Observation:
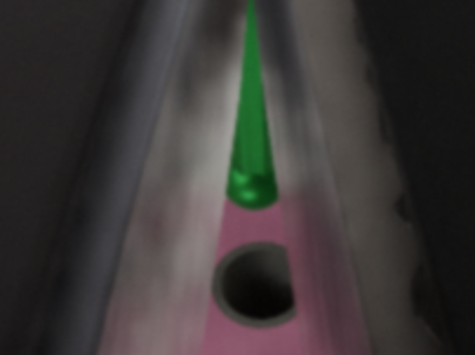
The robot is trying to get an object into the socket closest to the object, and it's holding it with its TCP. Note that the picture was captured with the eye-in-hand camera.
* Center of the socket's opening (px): [261, 283]
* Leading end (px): [255, 201]
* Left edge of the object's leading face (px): [224, 202]
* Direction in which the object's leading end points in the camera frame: [0.03, 0.89, 0.46]
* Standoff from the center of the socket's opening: 6.7 mm
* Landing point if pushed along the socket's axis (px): [257, 254]
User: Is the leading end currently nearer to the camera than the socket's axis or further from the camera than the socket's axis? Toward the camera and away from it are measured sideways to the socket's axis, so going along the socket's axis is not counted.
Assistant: Further
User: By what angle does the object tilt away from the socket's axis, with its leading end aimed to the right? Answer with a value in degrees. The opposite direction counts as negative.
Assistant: 0
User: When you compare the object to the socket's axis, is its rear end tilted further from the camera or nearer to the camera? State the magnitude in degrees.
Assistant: Further, 10°
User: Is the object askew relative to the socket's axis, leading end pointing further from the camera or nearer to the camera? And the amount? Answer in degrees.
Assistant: Nearer, 10°
